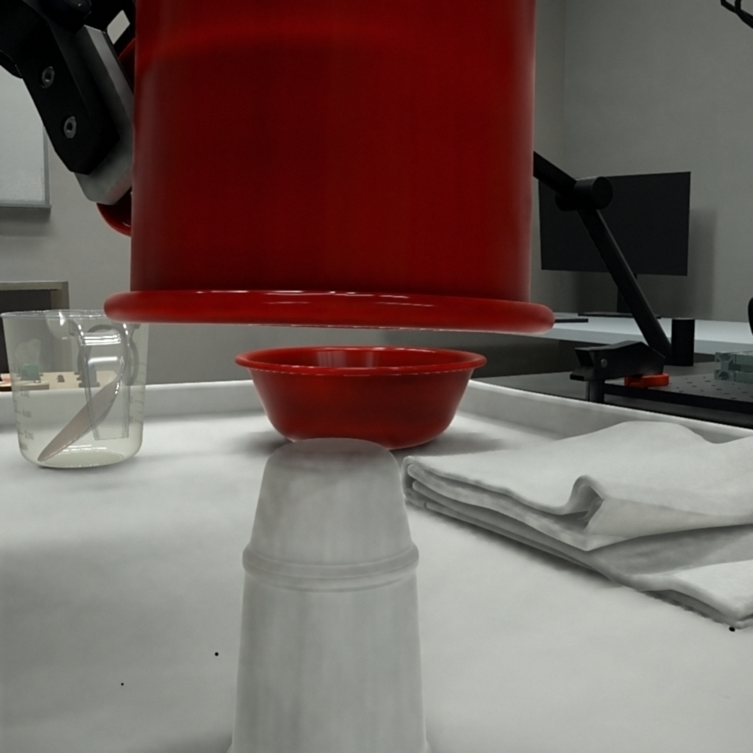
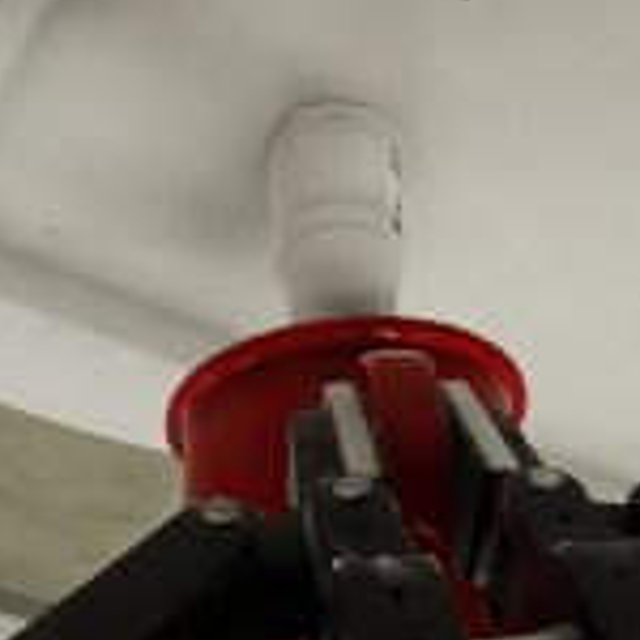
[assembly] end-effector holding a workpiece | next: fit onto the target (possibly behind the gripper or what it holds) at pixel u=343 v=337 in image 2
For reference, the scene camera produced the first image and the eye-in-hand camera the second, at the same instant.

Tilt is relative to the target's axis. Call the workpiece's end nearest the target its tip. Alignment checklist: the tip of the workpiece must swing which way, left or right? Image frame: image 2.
right

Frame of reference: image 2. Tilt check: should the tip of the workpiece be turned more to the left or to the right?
right
